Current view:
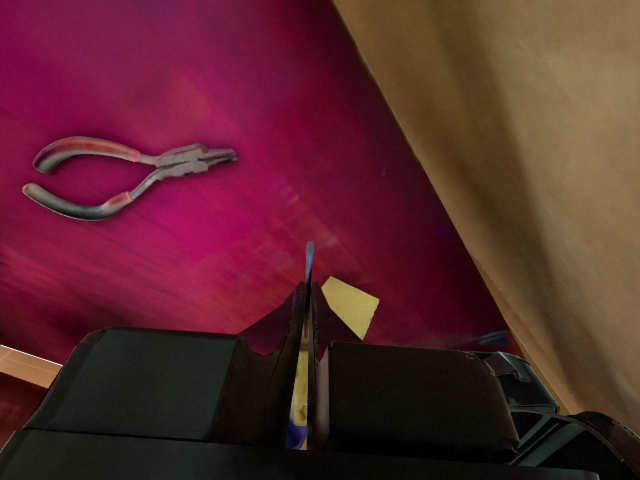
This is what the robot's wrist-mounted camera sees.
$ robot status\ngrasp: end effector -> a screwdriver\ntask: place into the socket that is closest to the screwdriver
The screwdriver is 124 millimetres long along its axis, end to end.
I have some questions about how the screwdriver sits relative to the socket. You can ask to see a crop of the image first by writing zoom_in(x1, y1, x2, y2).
zoom_in(200, 330, 340, 470)
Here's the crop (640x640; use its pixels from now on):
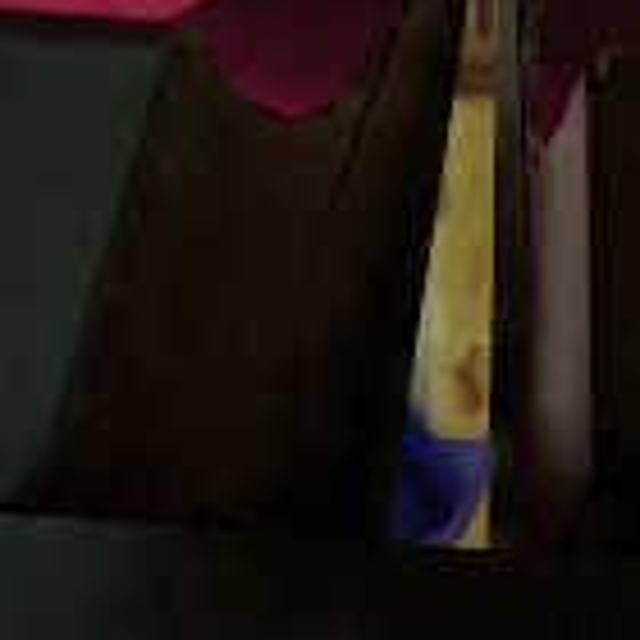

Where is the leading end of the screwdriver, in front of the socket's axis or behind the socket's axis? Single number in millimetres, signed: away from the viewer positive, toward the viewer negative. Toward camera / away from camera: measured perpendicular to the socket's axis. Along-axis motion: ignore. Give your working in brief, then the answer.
Leading end at (464, 381), socket at (389, 439)
Gap along the axis ≈ 1.7 mm
Pushed straight in, it lands at (462, 387)
Its miss has a component of 69.6 px away from the viewer
Scale that way ≈ 7.98 px/mm
Offset = 69.6 / 7.98 = 8.7 mm
So: 8.7

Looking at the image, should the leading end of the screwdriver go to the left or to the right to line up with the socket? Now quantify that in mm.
Left, 8.1 mm

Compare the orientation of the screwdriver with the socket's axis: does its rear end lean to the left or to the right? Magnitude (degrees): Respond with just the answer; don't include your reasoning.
Left, 7°

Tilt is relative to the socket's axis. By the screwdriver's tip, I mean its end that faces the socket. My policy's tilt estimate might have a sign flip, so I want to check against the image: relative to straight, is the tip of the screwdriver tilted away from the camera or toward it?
The tip is tilted toward the camera.

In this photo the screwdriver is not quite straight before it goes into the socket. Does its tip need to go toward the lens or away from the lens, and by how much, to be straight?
Away from the lens, 9°
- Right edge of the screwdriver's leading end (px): (525, 393)
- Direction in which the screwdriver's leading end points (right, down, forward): [-0.06, 0.88, 0.48]
